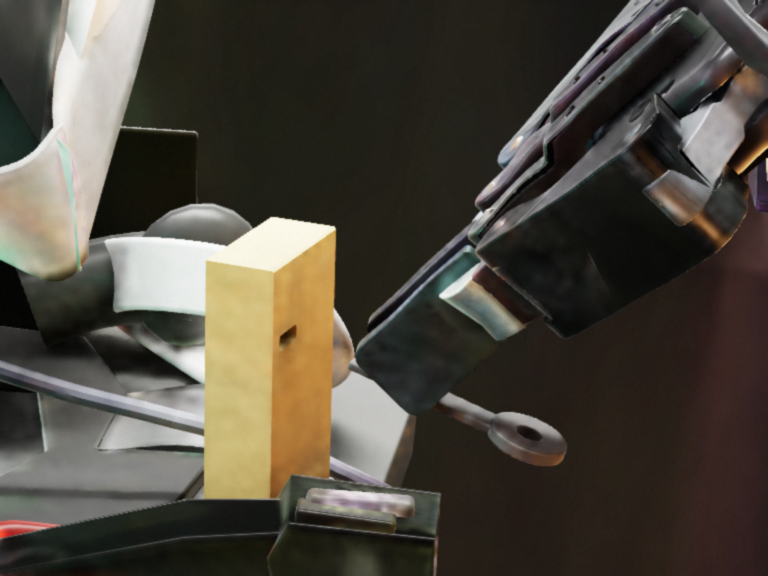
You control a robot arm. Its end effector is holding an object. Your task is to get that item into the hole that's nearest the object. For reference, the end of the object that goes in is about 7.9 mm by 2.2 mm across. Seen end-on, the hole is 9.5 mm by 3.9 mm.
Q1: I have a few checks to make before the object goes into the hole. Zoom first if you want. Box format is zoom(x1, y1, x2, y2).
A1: zoom(220, 210, 520, 510)
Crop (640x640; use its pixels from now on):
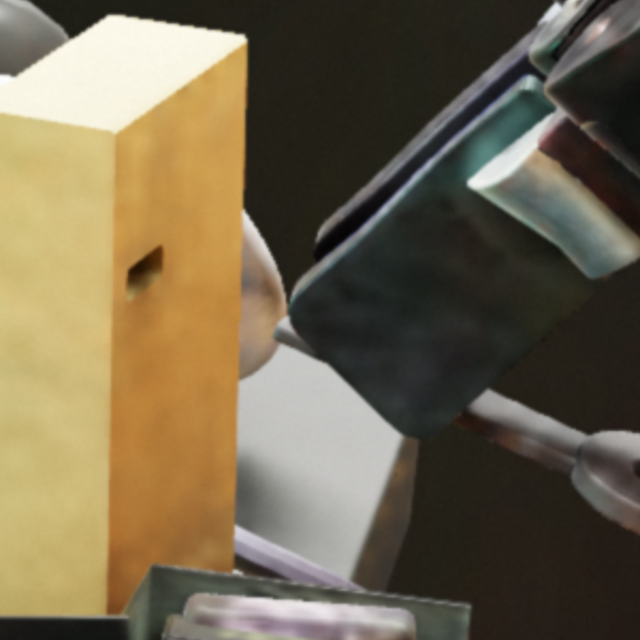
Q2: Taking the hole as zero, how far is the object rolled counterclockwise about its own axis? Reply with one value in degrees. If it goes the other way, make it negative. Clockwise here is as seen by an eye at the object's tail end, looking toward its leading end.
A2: -2
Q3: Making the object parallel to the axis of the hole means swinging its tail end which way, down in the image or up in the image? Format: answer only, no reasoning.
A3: up
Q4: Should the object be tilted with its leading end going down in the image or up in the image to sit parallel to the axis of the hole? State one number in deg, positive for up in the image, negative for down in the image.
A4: -15
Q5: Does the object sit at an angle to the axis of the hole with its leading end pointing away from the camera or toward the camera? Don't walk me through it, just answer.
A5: toward
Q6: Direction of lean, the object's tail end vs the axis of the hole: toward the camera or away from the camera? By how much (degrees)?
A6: away, 8°
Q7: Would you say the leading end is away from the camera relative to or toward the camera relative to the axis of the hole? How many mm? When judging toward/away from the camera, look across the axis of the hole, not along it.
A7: away, 3.1 mm
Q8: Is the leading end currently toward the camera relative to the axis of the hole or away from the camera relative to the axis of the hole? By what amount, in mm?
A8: away, 3.1 mm
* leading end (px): (285, 319)
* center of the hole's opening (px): (145, 272)
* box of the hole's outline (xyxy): [126, 245, 163, 300]
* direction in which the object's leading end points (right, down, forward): [-0.89, -0.40, 0.22]
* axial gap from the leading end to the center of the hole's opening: 15.6 mm
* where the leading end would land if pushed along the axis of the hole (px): (151, 296)
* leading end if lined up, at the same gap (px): (279, 296)
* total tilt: 16°
